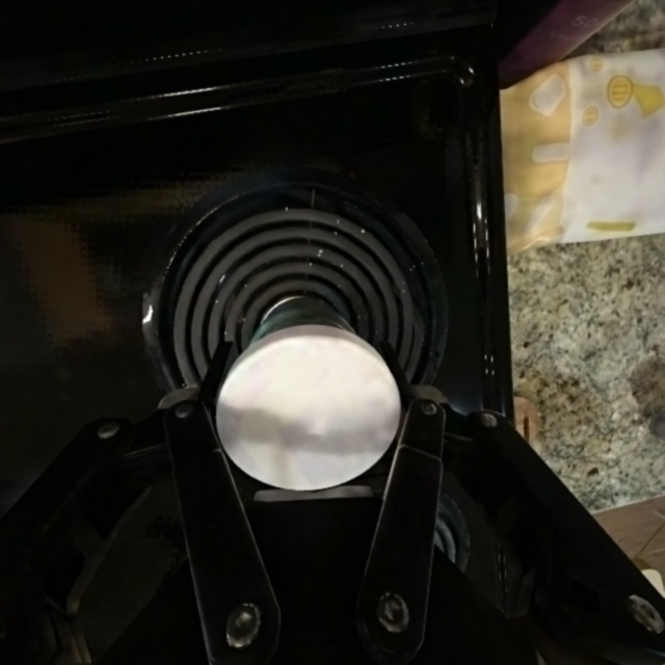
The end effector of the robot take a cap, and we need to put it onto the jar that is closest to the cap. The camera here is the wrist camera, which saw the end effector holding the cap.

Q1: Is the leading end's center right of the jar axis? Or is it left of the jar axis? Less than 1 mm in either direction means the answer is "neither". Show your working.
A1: Leading end at (309, 404), jar at (306, 377)
Gap along the axis ≈ 29.8 mm
Pushed straight on, it lands at (307, 376)
Its miss has a component of 1.2 px right
Scale that way ≈ 2.07 px/mm
Offset = 1.2 / 2.07 = 0.6 mm
=> neither
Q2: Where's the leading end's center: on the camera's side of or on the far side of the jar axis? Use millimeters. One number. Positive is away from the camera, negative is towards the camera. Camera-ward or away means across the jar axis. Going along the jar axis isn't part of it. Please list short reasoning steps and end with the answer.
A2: Leading end at (309, 404), jar at (306, 377)
Gap along the axis ≈ 29.8 mm
Pushed straight on, it lands at (307, 376)
Its miss has a component of 0.4 px towards the camera
Scale that way ≈ 1.94 px/mm
Offset = 0.4 / 1.94 = 0.2 mm
=> -0.2
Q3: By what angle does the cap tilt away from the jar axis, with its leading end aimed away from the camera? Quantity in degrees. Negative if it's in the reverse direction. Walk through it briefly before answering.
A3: If it were straight, the cap would be seen about 26° from end-on
It's seen about 34° from end-on
Its back end leans 34 - 26 = 8° away from the camera, so its leading end points towards the camera
=> -8
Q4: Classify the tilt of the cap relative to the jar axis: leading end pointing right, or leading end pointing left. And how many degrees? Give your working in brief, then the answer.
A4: Leading end at (309, 404)
10 mm back along its center line: (310, 420)
If it were straight, that would be at (310, 416)
The difference has a component of 0.8 px left
At about 2.81 px/mm, that's 0.8 / 2.81 = 0.3 mm
Its back end leans asin(0.3 / 10) = 2° that way, so its leading end points right
=> Right, 2°
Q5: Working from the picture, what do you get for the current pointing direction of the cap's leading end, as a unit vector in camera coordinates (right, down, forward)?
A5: [-0.08, -0.35, 0.93]
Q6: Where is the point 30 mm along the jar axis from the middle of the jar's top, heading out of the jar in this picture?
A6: (308, 405)
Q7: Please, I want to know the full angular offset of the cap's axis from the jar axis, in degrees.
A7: 8°
